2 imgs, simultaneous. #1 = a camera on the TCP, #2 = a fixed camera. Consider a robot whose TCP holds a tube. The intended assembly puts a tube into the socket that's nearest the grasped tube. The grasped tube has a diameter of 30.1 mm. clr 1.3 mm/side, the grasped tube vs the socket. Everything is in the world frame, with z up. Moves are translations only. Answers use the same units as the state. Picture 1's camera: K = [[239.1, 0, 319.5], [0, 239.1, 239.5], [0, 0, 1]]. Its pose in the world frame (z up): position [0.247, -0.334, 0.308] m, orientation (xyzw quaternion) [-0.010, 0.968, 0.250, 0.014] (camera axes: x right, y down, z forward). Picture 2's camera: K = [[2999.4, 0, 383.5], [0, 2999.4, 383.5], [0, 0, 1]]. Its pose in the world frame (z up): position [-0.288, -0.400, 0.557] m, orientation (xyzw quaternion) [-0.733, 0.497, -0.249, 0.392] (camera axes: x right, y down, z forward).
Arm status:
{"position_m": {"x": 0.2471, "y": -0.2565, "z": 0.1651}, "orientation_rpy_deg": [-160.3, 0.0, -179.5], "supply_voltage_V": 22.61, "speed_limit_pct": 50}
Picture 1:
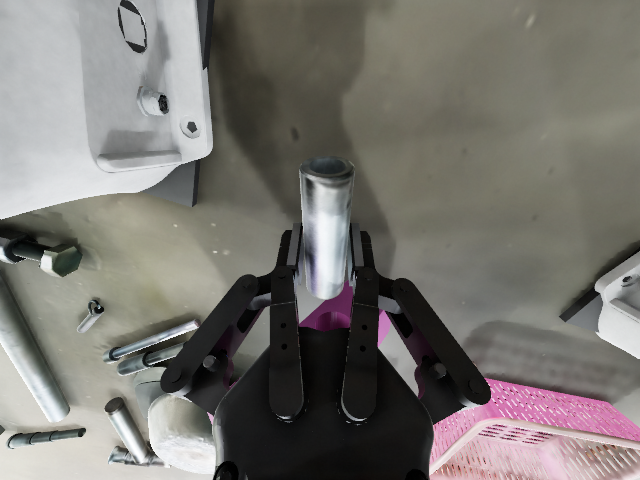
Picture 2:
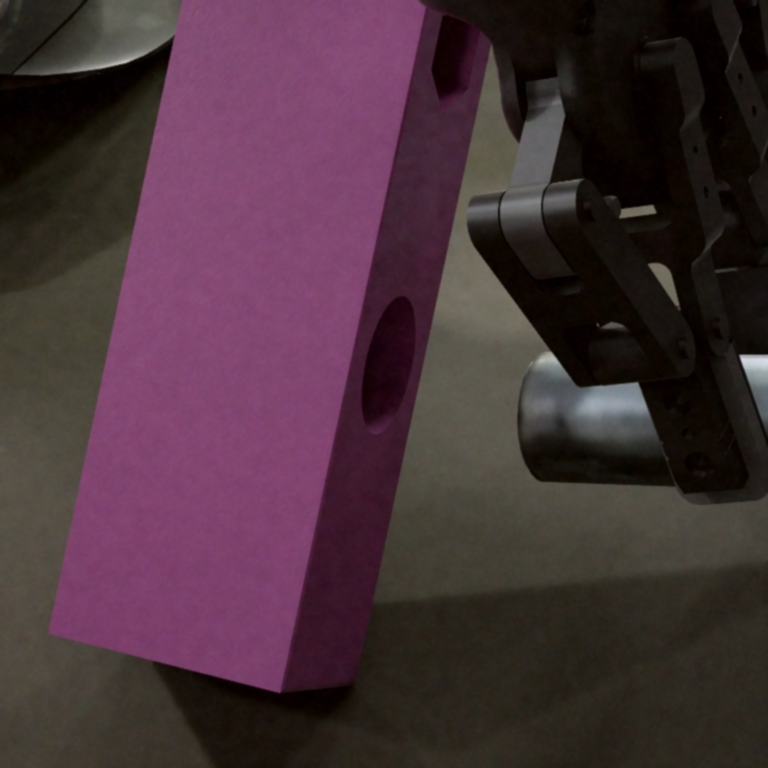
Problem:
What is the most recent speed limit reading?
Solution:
50%
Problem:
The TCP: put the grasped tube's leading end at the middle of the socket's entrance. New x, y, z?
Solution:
{"x": 0.2386, "y": -0.2222, "z": 0.1769}
